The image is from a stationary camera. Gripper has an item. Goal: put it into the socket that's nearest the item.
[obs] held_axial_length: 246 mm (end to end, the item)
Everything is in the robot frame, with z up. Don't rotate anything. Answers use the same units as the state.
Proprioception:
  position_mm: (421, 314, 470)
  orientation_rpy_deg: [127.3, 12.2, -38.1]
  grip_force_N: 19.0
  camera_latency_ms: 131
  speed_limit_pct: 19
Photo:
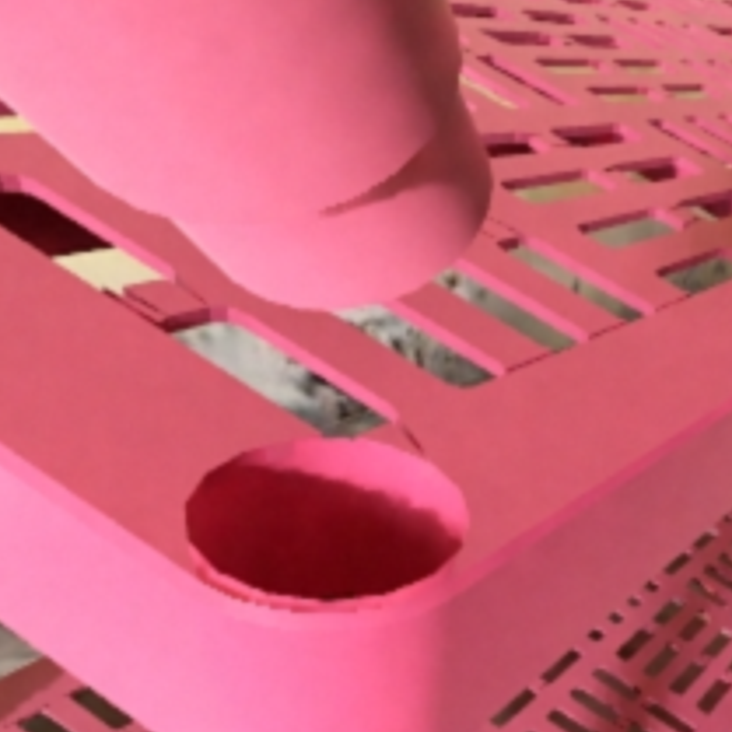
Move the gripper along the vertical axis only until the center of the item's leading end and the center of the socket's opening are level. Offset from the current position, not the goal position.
(0, 0, -31)

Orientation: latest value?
[127.3, 12.2, -38.1]

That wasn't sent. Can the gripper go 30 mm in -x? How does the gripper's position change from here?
(-30, 0, 0)
